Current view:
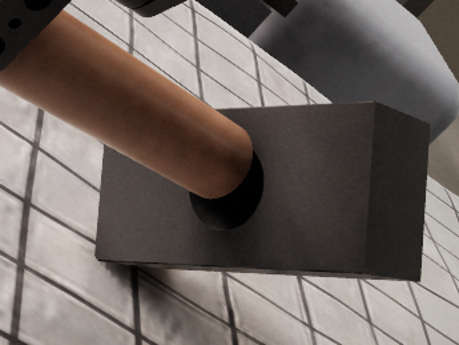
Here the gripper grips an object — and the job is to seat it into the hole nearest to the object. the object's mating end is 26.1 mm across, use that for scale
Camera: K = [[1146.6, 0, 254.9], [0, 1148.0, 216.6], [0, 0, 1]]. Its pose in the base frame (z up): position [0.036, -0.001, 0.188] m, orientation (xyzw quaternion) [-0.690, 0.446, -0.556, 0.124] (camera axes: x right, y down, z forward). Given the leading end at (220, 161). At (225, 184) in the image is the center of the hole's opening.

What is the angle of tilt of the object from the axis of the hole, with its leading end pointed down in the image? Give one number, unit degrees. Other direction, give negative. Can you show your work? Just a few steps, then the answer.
Leading end at (220, 161)
50 mm back along its center line: (122, 102)
If it were straight, that would be at (120, 136)
The difference has a component of 33.9 px up in the image
At about 3.47 px/mm, that's 33.9 / 3.47 = 9.8 mm
Its back end leans asin(9.8 / 50) = 11° that way, so its leading end points down in the image
Final answer: 11
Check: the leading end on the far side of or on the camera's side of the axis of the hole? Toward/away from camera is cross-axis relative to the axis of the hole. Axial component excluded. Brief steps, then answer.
Leading end at (220, 161), hole at (225, 184)
Gap along the axis ≈ 3.0 mm
Pushed straight in, it lands at (225, 163)
Its miss has a component of 5.0 px away from the camera
Scale that way ≈ 2.48 px/mm
Offset = 5.0 / 2.48 = 2.0 mm
Final answer: far side
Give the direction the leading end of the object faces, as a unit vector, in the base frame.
[0.53, -0.84, -0.12]
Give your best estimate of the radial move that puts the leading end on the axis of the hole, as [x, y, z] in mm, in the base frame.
[-4.2, -3.7, -4.4]
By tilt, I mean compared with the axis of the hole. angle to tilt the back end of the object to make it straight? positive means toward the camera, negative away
+4°
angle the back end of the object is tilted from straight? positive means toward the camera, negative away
-4°
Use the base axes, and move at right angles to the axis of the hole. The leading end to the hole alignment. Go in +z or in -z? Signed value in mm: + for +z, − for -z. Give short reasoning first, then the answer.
Move down in the image ≈ 6.8 mm, along [-0.43, -0.39, -0.81]
Move away from the camera ≈ -2.0 mm, along [0.61, 0.54, -0.58]
z: 6.8 × -0.81 + -2.0 × -0.58 = -4.3 mm
Final answer: -4.3
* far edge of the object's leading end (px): (190, 155)
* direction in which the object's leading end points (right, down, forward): [0.54, 0.31, 0.78]
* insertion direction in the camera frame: [0.55, 0.11, 0.83]
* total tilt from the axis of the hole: 12°
